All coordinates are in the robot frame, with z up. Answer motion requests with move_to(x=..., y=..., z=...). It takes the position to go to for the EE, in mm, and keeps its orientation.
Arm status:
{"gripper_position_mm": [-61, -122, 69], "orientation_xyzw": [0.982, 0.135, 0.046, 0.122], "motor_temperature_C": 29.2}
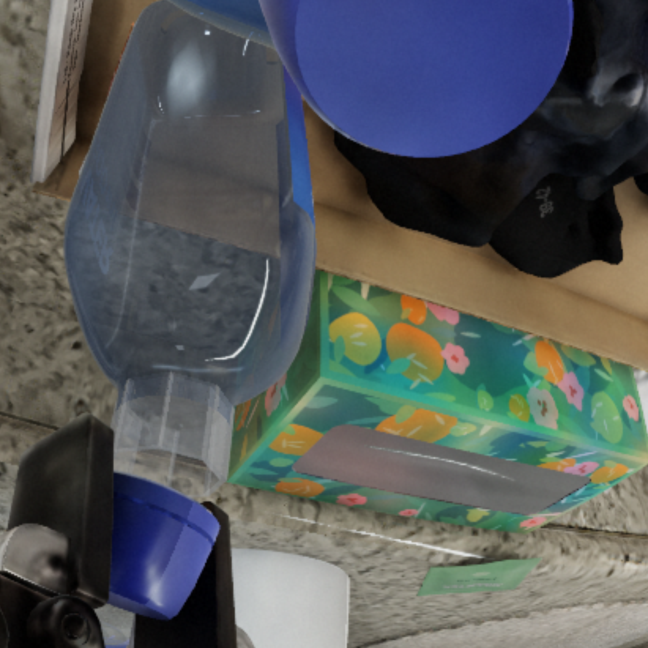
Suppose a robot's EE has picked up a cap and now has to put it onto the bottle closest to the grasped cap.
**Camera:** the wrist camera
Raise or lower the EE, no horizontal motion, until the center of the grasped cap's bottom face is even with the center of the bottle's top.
move_to(x=-61, y=-122, z=63)
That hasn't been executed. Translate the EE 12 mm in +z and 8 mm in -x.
move_to(x=-69, y=-122, z=81)
